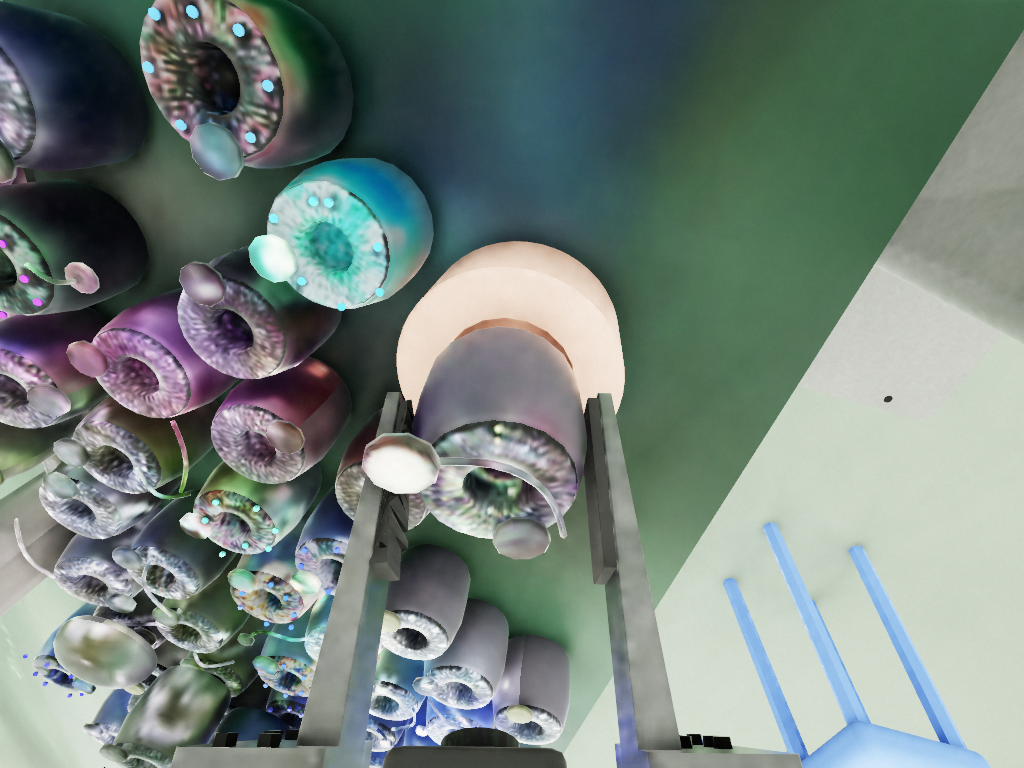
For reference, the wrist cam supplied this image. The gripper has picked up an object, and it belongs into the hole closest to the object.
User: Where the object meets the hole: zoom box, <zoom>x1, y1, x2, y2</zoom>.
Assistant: <zoom>280, 230, 690, 640</zoom>
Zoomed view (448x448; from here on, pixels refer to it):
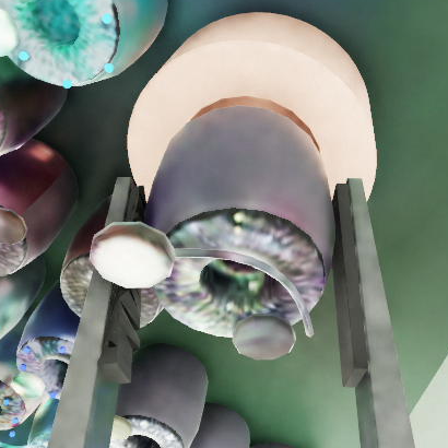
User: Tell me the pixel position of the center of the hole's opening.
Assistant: [248, 164]
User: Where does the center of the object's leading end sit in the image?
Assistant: [242, 171]
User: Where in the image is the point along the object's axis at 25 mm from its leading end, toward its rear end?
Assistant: [240, 224]
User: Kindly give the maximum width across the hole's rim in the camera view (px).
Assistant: 147 px
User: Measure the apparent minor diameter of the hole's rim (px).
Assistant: 126 px
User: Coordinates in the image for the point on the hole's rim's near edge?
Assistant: [268, 99]
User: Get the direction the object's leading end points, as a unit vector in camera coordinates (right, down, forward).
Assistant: [0.01, -0.57, 0.82]
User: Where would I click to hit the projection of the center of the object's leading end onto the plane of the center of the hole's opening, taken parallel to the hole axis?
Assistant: [252, 141]
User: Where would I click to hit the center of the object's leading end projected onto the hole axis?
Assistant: [238, 196]
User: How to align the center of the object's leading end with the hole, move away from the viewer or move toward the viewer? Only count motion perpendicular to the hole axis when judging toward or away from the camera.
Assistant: Away
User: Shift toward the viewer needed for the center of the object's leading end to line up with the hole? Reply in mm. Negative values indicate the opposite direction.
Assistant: -9.5
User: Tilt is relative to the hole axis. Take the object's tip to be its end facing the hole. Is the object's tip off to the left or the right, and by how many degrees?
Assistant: The left, 8°
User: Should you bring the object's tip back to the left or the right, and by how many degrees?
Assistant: The right, 8°
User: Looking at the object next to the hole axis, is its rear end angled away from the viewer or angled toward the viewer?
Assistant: Away
